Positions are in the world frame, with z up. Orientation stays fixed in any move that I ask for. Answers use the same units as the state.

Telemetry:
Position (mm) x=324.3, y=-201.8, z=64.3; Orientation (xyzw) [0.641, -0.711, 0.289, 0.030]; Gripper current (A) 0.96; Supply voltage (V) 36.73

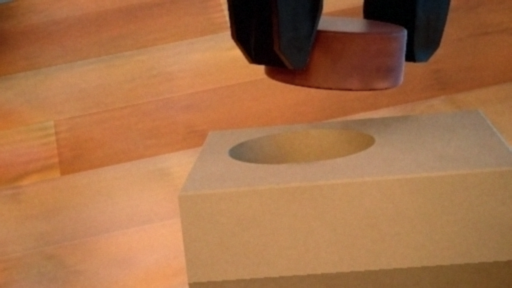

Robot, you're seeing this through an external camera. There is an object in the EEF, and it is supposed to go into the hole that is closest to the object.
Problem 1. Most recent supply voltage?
36.73 V
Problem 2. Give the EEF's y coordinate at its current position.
-201.8
